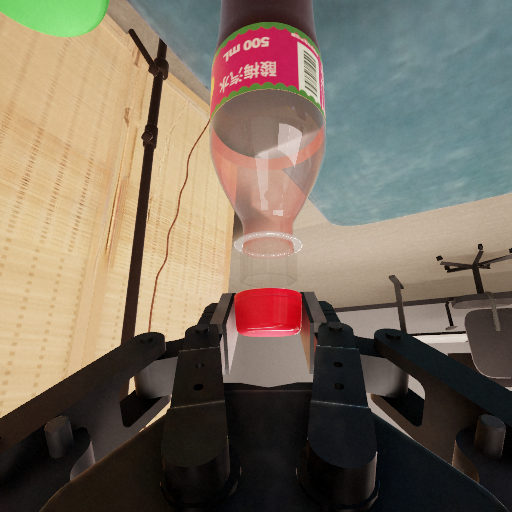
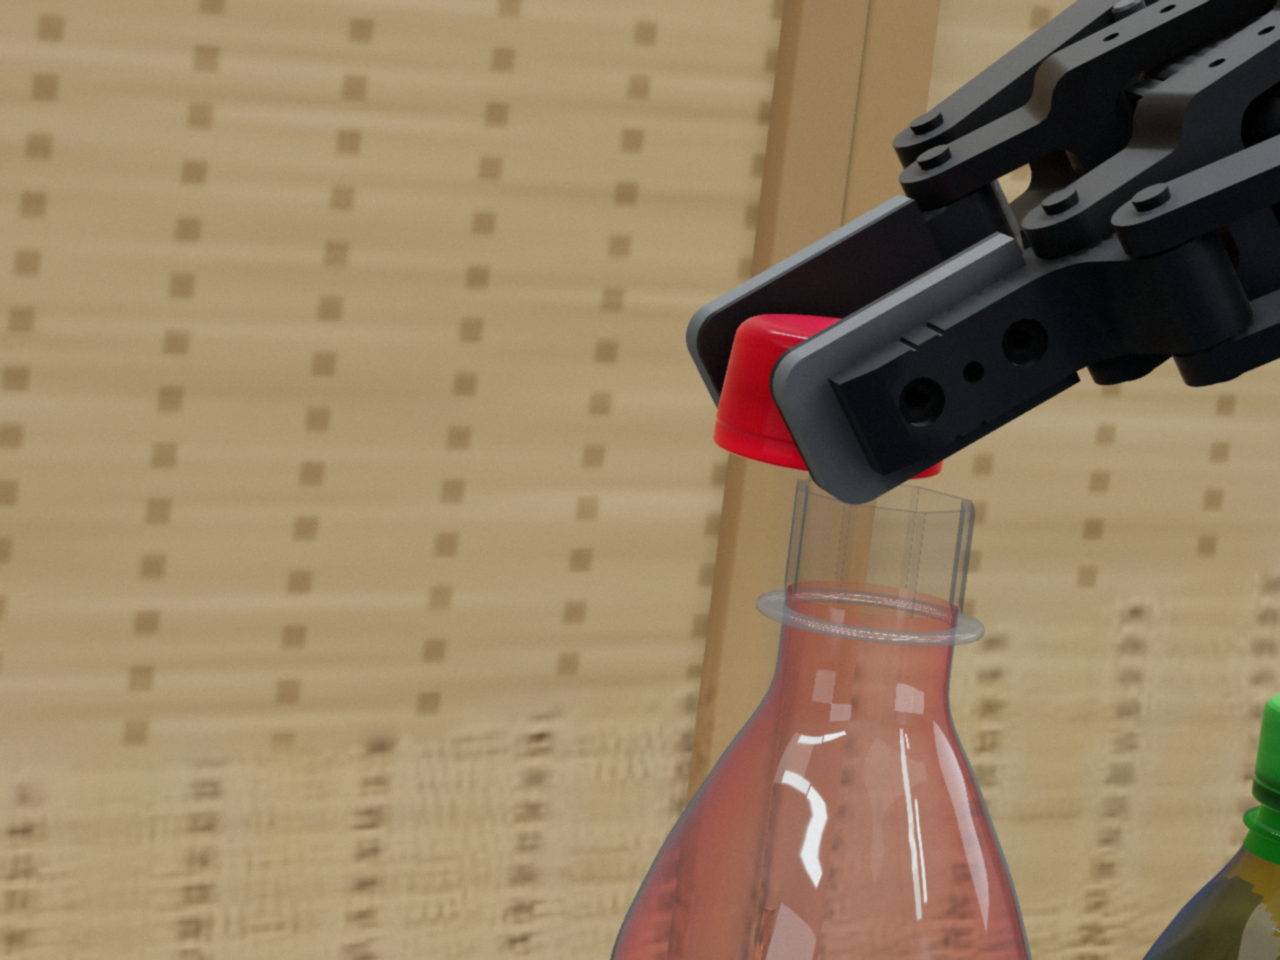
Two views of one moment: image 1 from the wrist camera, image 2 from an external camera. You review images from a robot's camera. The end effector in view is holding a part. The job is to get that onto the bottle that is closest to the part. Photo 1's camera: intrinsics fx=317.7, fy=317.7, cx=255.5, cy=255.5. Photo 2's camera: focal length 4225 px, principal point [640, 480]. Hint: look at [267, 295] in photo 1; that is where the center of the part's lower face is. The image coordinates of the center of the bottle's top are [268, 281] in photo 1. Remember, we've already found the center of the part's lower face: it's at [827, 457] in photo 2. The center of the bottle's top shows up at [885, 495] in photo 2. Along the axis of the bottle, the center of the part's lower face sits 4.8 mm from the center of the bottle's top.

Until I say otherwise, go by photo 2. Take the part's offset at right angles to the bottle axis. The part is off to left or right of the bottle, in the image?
Left
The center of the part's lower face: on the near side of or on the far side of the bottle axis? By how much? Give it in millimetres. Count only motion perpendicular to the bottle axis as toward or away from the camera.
2.8 mm to the near side
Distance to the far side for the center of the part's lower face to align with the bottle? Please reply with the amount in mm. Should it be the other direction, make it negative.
+2.8
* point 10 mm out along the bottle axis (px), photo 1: [268, 303]
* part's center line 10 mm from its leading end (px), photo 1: [268, 316]
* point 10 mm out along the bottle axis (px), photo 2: [894, 424]
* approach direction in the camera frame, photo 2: [-0.11, 0.98, 0.15]
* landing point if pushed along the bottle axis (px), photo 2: [822, 490]
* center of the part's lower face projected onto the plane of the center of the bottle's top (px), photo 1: [267, 286]
